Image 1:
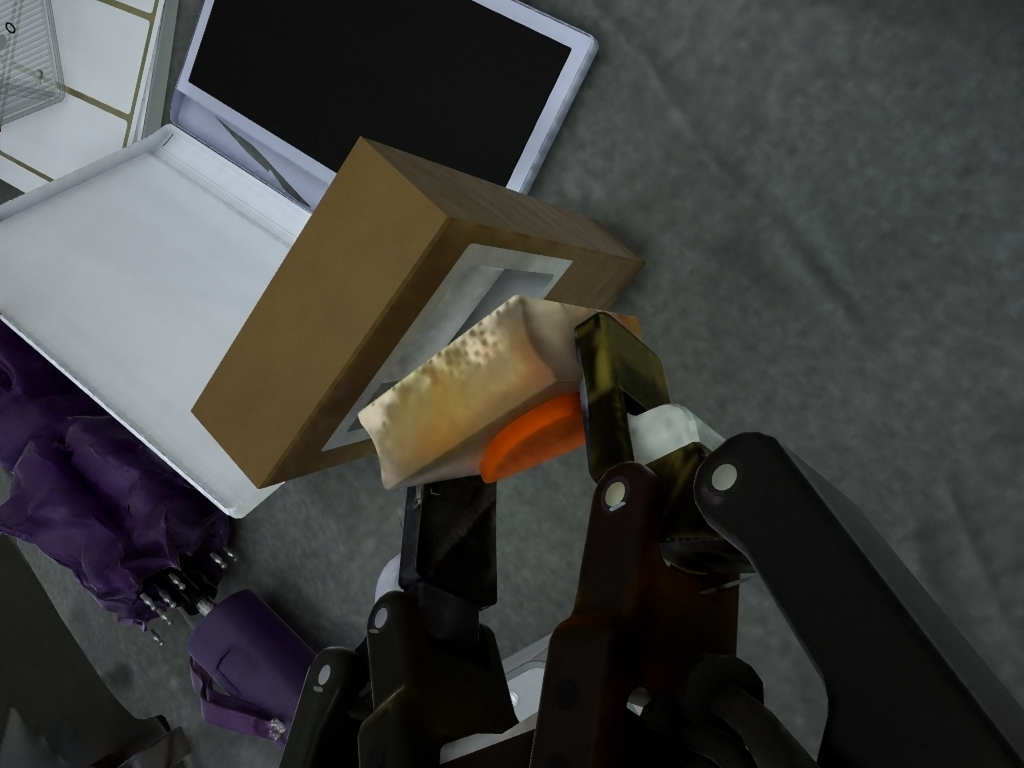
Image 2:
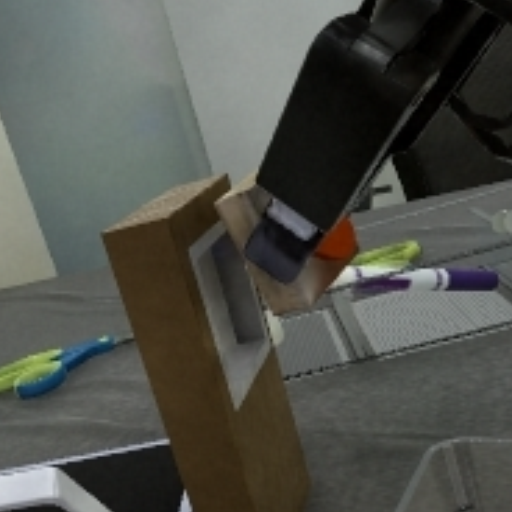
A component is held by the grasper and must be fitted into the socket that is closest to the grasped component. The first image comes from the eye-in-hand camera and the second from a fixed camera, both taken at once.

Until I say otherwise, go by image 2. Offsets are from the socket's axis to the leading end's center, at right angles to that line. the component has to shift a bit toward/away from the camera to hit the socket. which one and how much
toward, 7.3 mm
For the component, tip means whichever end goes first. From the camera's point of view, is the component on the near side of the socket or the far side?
The far side.
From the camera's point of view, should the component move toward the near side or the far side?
Toward the near side.
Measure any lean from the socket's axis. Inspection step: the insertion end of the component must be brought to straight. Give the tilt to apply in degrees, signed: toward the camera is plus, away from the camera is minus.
21°
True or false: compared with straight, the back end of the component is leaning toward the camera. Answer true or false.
true
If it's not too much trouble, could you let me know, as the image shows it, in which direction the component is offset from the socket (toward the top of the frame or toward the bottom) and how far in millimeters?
Toward the top of the frame, 24.0 mm
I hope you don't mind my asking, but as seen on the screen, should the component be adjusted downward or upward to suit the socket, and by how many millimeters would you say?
Downward, 24.0 mm
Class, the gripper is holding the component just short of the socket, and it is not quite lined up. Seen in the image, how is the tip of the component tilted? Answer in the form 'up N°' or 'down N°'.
down 5°
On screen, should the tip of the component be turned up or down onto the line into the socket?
up
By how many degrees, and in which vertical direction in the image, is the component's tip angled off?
5° down
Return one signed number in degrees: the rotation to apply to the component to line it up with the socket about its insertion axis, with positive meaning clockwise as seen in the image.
5
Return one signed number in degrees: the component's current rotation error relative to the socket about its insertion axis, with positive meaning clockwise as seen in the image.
-5
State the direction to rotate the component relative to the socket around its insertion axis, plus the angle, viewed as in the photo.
clockwise, 5°
